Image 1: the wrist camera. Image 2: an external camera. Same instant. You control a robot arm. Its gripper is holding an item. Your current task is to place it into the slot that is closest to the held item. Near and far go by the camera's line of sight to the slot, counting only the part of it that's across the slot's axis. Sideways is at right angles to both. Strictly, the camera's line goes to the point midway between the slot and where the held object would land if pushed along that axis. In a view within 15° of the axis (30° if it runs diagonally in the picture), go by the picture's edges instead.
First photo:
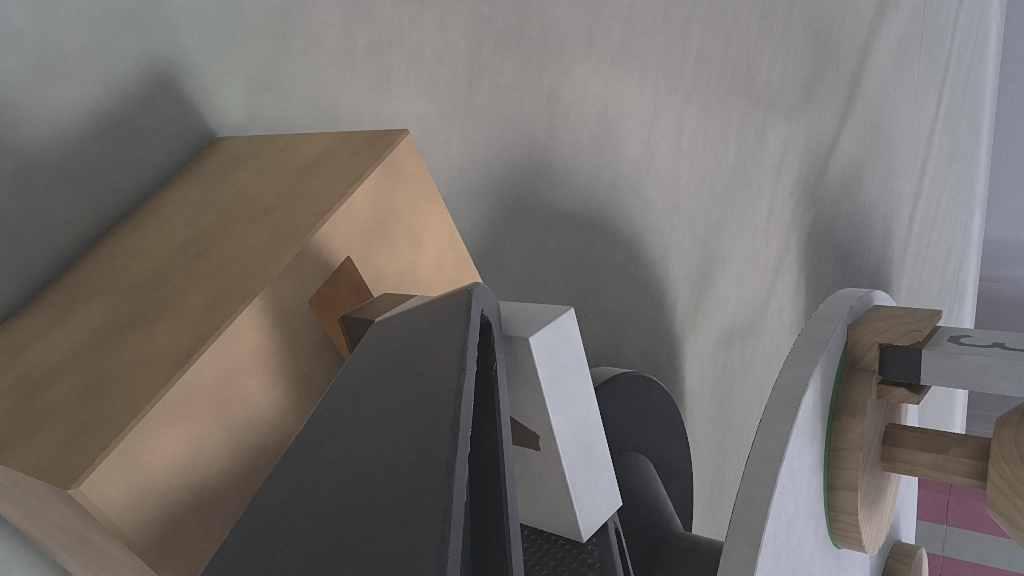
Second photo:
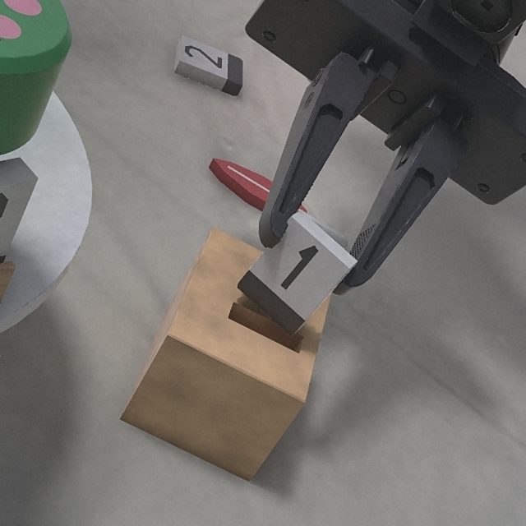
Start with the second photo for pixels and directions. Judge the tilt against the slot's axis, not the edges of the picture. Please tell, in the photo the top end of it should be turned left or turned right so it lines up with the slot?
left
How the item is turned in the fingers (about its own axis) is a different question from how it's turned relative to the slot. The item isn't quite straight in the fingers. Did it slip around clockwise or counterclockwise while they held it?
It slipped around clockwise, 17 degrees.
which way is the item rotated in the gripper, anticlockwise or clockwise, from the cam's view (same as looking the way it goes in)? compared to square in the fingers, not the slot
clockwise
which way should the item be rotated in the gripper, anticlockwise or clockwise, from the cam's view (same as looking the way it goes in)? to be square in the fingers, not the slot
anticlockwise
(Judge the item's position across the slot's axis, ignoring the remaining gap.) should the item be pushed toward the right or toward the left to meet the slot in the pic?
toward the right
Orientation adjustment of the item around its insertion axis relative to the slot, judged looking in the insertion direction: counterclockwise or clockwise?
counterclockwise
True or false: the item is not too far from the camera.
False
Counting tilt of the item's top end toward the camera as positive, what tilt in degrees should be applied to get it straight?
7°
